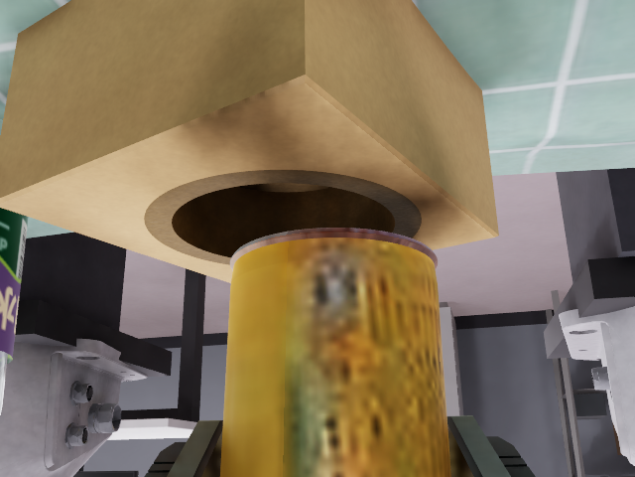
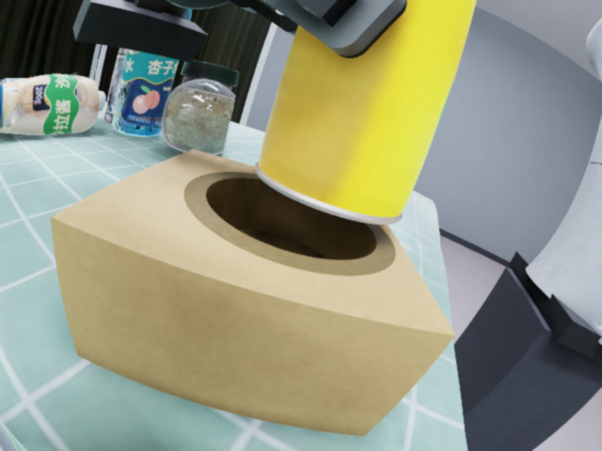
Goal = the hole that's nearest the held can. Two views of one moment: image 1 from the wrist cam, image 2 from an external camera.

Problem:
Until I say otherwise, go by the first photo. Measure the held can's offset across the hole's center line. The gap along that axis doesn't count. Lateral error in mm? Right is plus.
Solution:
11.9 mm

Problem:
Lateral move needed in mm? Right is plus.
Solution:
-11.9 mm

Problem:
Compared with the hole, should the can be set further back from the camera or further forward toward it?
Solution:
Further forward
